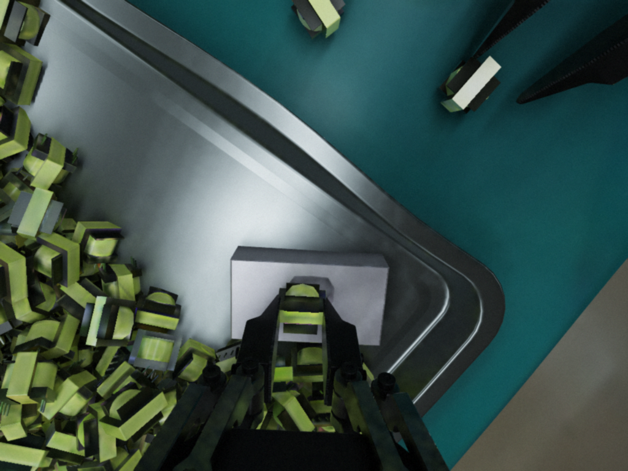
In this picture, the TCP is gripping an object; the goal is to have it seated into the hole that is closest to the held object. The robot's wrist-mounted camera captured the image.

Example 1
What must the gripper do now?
Tilt the object's back end 10.3 degrees to the near side, pivoting on its leading end. Move the object 4.2 mm right and 0.5 mm to the far side. Then push it straight in.

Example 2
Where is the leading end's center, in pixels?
(302, 294)

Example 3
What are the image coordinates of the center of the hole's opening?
(310, 293)

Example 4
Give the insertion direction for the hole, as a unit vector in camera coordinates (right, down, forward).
[-0.01, -0.28, 0.96]

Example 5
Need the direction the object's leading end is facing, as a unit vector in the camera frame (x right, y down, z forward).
[0.01, -0.45, 0.89]

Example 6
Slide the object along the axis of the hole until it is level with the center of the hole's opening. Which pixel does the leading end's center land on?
(302, 292)
